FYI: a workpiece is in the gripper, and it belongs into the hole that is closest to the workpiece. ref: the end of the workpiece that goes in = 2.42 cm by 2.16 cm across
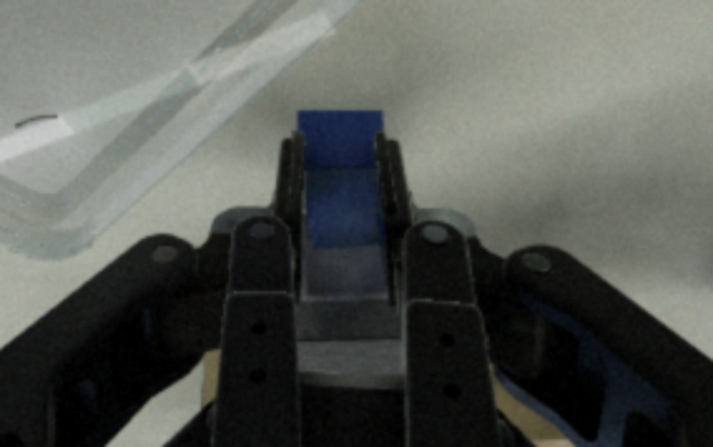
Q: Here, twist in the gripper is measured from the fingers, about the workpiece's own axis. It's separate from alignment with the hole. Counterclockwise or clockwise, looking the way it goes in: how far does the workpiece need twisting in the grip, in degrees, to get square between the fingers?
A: clockwise, 4 degrees
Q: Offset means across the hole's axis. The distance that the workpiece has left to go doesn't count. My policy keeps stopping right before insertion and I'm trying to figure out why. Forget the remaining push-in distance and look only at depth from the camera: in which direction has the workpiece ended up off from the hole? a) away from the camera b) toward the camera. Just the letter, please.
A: a
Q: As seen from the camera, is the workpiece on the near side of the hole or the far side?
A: far
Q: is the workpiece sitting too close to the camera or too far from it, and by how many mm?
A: too far from the camera, 5 mm
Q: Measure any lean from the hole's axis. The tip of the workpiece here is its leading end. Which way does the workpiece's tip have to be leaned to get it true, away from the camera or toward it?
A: Away
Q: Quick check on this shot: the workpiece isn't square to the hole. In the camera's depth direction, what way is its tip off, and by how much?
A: Toward the camera, 9°
